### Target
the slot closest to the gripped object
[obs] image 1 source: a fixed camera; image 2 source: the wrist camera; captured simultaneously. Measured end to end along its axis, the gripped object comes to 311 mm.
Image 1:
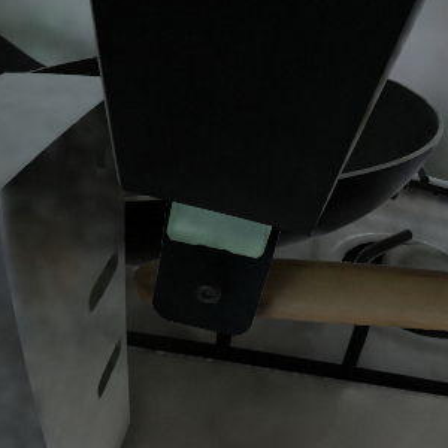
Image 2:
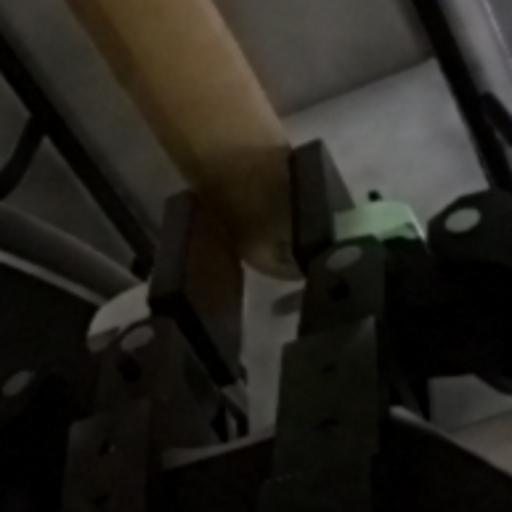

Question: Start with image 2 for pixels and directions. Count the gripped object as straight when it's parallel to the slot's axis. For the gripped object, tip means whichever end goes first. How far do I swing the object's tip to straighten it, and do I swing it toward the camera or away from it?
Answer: 10°, toward the camera
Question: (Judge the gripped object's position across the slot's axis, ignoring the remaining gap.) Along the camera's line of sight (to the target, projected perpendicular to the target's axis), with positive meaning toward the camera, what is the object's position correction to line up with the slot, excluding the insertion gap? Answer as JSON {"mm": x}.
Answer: {"mm": -1.8}
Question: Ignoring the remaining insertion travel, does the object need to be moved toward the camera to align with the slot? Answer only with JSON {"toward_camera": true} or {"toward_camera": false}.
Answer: {"toward_camera": false}
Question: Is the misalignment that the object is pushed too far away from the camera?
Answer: No
